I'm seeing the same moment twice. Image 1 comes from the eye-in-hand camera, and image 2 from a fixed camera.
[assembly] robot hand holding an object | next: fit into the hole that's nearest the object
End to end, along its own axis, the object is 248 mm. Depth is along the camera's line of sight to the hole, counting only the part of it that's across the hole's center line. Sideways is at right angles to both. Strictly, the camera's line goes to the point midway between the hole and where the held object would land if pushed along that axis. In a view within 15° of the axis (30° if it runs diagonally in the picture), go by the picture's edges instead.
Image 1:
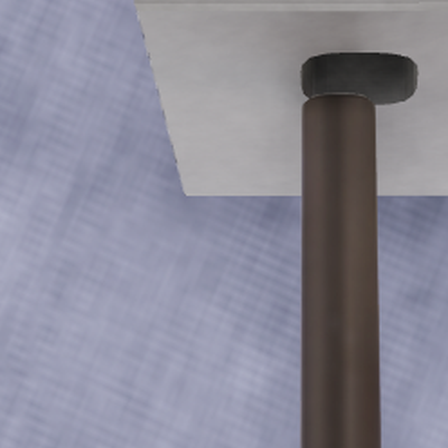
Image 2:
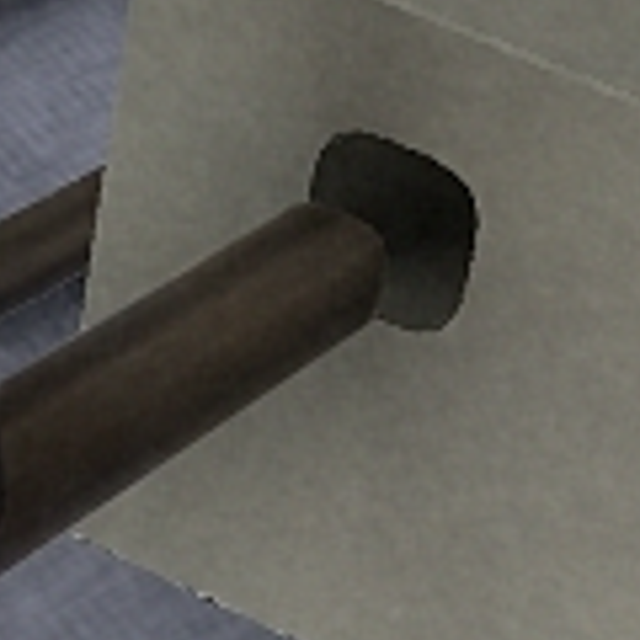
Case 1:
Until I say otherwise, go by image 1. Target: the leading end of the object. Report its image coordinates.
(338, 104)

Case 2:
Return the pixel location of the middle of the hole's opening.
(359, 79)

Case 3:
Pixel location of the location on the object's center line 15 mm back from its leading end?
(339, 278)

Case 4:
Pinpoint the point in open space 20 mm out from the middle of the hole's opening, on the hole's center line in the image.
(360, 311)

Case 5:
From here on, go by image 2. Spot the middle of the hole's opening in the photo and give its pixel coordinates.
(388, 232)

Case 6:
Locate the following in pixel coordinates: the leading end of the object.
(339, 259)

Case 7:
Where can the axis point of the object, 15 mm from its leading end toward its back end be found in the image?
(170, 368)

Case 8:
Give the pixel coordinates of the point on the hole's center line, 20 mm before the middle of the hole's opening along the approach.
(163, 349)

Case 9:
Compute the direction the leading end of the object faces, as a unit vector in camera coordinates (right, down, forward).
[0.37, -0.41, 0.83]

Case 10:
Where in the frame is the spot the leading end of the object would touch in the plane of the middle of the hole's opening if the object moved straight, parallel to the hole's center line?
(353, 252)

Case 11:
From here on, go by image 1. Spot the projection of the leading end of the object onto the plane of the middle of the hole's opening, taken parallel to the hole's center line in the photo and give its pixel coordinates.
(338, 89)

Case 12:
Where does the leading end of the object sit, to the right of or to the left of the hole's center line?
left

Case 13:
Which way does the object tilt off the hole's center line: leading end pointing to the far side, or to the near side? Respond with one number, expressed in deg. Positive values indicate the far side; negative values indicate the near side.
-4

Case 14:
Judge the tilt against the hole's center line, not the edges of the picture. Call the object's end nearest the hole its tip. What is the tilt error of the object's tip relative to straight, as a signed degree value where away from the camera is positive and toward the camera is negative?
-4°

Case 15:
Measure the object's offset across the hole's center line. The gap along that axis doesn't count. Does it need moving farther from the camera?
No.

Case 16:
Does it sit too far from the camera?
Yes.
